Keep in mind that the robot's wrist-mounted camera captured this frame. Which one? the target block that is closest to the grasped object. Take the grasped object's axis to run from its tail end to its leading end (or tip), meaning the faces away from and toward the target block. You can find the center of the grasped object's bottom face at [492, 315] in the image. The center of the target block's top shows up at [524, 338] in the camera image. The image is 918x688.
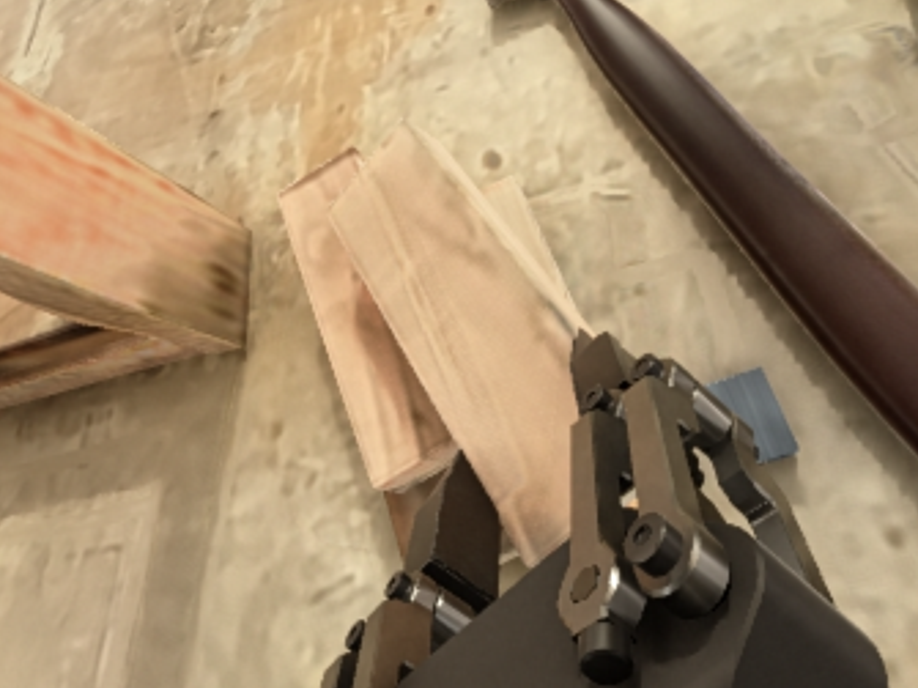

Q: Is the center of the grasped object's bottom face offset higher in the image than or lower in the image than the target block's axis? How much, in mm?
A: Lower, 2.3 mm
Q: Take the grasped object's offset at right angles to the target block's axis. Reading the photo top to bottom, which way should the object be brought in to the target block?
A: Toward the top
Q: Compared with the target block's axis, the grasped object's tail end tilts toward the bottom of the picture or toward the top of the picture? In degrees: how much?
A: Down, 6.5°
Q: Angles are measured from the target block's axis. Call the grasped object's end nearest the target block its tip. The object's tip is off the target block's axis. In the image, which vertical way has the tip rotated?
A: Up
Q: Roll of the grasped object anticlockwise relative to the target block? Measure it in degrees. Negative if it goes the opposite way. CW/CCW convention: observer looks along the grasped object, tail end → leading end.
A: 13.6
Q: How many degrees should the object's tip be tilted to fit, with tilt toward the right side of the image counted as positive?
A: -13.5°
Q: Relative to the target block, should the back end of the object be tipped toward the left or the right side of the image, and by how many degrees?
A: Toward the right side, 13.5 degrees
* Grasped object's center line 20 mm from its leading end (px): [460, 305]
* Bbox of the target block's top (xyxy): [424, 173, 661, 554]
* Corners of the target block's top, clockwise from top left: [424, 218], [512, 173], [661, 503], [540, 554]
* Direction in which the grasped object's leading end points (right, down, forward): [0.52, 0.24, 0.82]
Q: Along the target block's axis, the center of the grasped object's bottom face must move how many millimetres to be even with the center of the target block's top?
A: Unclear at this size: roughly 26 to 53 mm. A closer look would help.
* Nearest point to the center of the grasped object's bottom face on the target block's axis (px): [495, 309]
